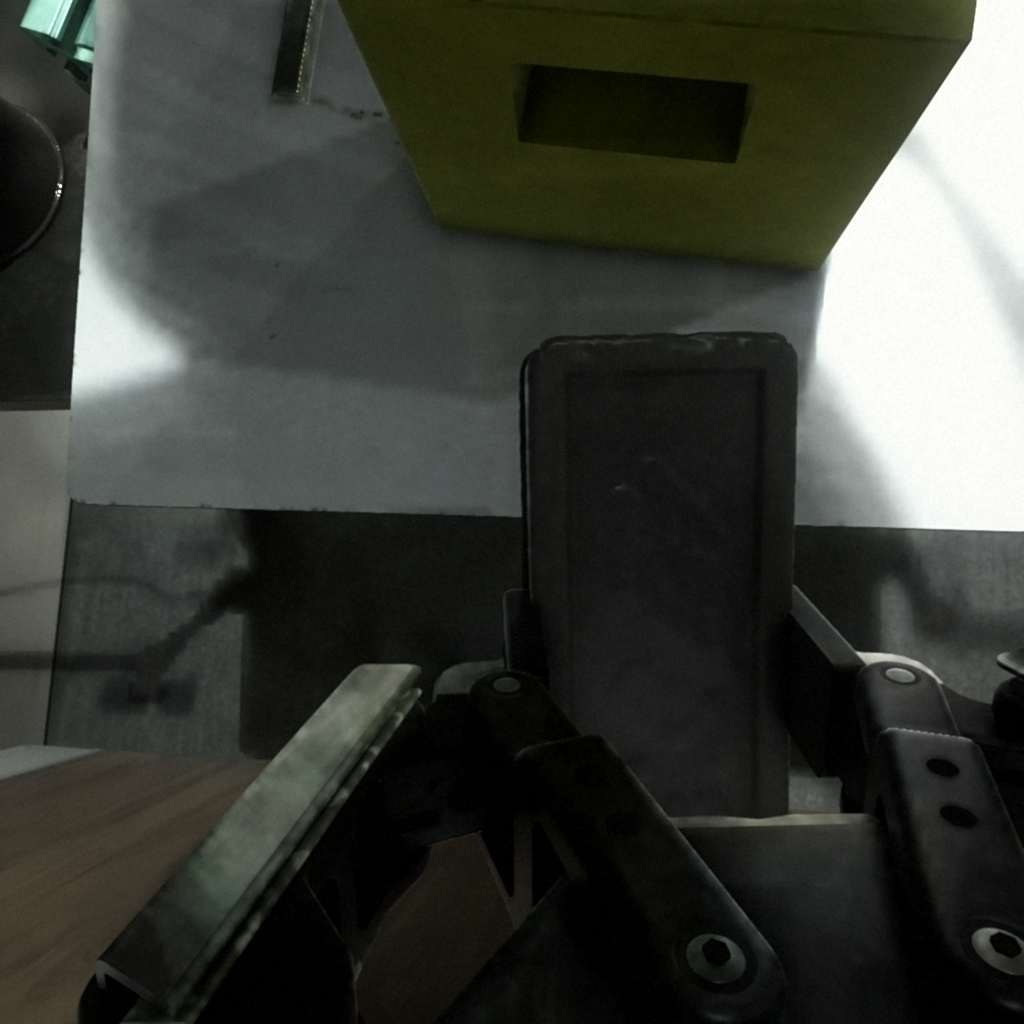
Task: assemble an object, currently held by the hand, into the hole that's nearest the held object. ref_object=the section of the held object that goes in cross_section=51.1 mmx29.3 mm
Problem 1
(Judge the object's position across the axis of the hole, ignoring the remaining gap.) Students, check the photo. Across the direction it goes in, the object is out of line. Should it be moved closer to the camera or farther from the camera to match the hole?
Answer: Farther

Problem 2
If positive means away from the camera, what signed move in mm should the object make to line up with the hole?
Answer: +13.8 mm

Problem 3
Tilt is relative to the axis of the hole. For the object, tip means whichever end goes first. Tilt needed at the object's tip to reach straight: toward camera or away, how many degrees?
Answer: Away, 13°

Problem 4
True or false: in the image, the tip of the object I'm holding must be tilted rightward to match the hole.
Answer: True

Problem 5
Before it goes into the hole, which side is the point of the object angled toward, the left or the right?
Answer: It's angled toward the left.

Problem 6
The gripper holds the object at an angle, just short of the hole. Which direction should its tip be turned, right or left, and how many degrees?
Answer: Right, 10 degrees

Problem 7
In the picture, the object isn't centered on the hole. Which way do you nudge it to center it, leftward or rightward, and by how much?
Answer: Leftward, 11.4 mm

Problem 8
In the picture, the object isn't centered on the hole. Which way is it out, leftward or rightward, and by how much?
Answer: Rightward, 11.4 mm

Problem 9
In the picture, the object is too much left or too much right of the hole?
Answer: Too much right
